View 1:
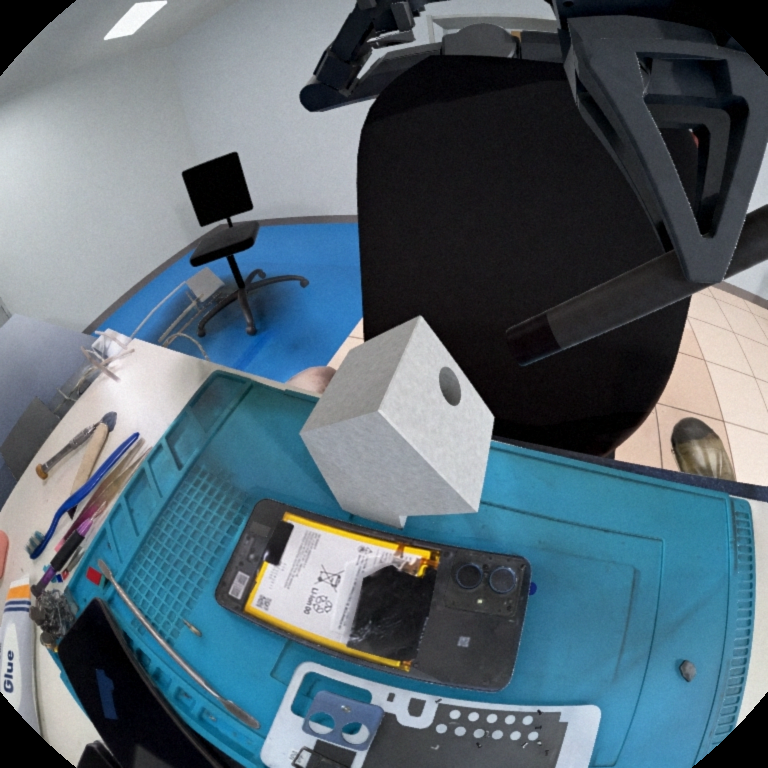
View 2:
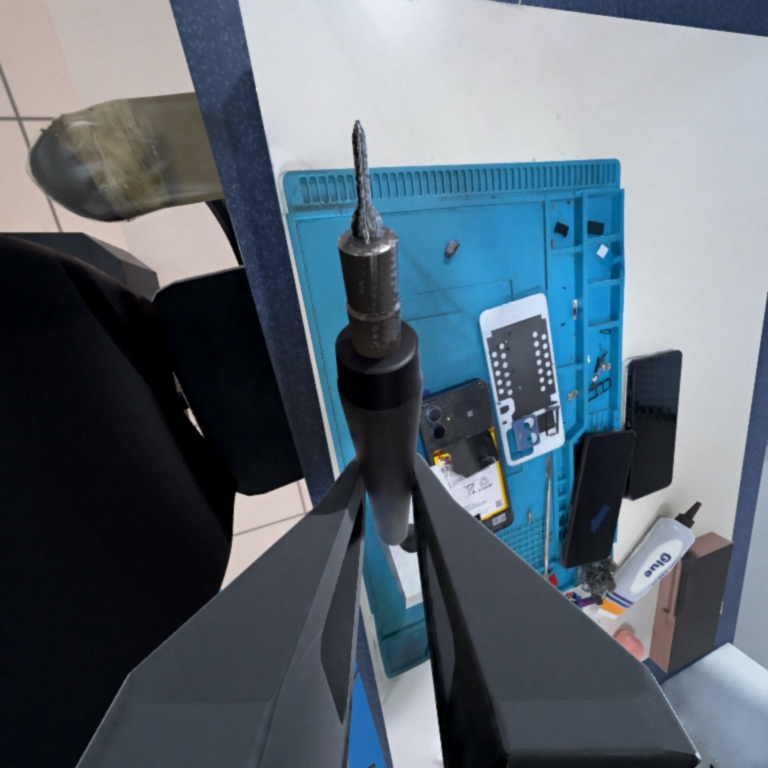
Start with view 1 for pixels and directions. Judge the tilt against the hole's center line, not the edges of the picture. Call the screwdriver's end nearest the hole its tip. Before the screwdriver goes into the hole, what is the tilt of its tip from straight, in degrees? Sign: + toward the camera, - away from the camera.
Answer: -2°

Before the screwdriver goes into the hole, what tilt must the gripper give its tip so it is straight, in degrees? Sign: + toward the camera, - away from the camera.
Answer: +2°

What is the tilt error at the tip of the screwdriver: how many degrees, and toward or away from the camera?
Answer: 2° away from the camera

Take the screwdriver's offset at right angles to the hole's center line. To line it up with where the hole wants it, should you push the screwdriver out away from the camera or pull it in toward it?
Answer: Pull in

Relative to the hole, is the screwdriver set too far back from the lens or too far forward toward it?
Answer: Too far back from the lens, 9.1 mm.

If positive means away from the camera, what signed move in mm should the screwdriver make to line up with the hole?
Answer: -9.1 mm

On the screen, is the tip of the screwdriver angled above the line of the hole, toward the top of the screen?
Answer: No

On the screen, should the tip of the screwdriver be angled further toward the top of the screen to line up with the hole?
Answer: Yes

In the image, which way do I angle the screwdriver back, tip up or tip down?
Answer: Tip up

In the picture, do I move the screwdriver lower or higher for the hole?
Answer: Move it lower in the picture.

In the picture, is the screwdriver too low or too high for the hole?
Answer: It's too high in the picture.

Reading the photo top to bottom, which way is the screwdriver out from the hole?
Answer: Toward the top
